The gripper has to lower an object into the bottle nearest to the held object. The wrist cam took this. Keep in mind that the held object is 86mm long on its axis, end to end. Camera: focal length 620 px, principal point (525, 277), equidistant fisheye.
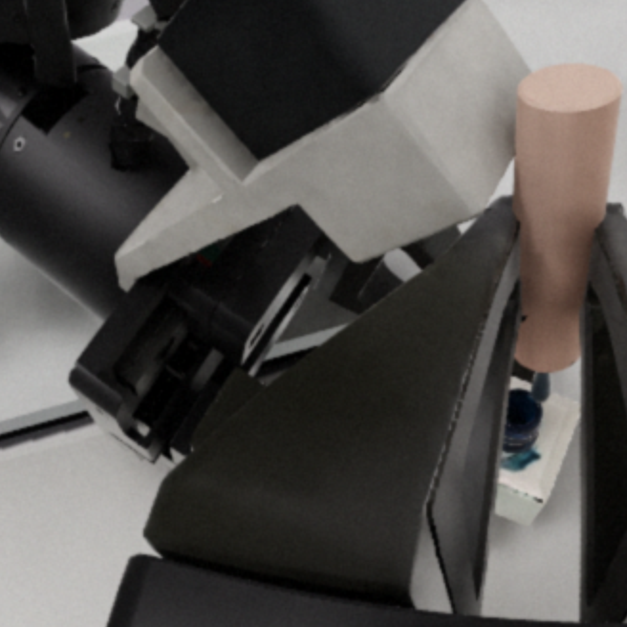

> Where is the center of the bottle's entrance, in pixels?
(519, 408)
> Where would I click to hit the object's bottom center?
(540, 396)
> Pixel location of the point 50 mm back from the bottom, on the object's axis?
(554, 259)
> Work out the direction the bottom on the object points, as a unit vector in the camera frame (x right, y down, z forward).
[-0.03, 0.62, 0.79]
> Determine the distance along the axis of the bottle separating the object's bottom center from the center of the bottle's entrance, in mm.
1.6 mm
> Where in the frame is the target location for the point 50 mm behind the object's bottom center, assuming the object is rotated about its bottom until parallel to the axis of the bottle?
(591, 272)
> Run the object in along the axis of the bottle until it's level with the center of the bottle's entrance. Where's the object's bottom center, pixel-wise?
(539, 399)
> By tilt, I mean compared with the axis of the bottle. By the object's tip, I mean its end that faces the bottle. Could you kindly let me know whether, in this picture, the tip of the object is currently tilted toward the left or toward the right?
The tip is tilted toward the right.
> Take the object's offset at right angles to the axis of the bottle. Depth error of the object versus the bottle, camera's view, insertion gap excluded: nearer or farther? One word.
farther
